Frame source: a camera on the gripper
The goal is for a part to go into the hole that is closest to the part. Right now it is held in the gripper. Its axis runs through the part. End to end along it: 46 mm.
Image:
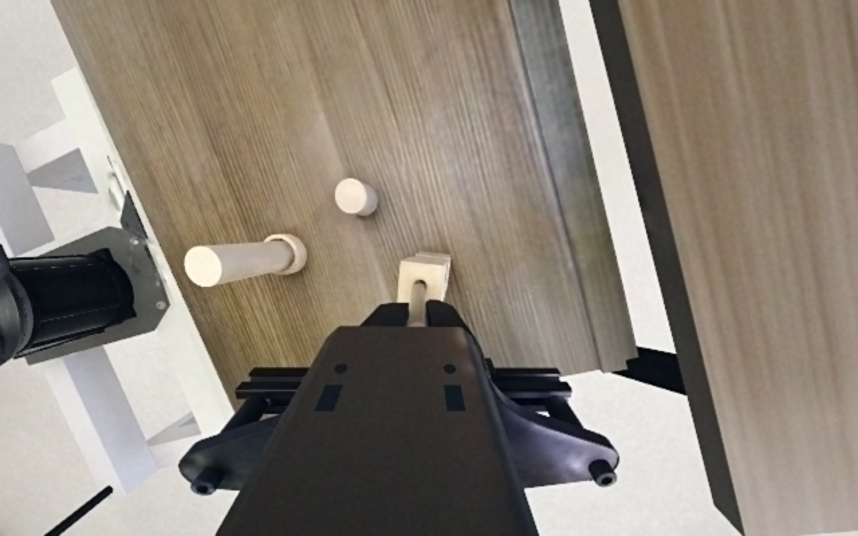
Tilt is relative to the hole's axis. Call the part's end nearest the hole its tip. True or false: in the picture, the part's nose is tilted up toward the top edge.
True
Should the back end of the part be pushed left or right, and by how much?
Left, 9°
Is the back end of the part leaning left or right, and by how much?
Right, 9°
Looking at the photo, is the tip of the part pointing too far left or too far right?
It's pointing too far left.
